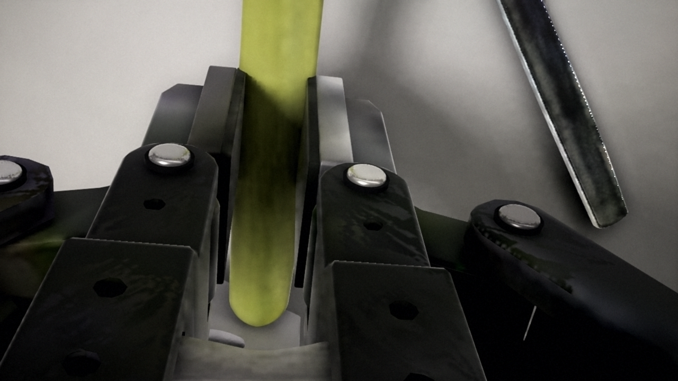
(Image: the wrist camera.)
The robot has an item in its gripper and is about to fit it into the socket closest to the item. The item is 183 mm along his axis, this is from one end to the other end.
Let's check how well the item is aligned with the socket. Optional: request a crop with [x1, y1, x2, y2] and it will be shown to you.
[90, 91, 380, 381]
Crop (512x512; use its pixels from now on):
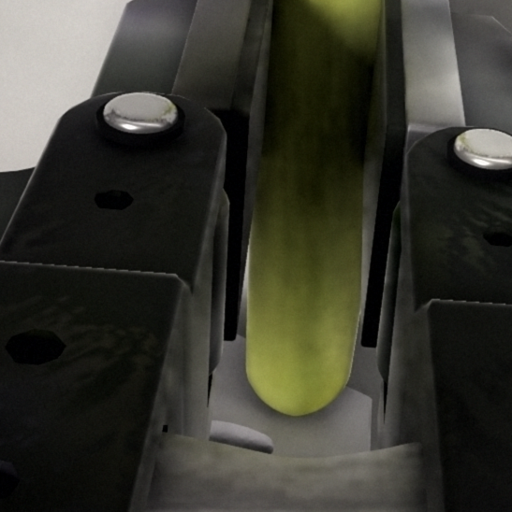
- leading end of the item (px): x=295, y=398
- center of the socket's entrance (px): x=208, y=444
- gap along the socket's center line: 0.9 mm
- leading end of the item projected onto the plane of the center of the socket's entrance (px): x=295, y=403
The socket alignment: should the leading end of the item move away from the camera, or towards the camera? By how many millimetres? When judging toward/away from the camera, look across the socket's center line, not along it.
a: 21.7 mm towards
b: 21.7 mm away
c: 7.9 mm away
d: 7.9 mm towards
d
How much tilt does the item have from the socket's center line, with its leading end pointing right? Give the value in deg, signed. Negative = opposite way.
0
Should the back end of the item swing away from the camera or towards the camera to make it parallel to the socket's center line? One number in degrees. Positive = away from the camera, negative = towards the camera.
1
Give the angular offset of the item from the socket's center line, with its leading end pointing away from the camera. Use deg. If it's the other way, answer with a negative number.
1
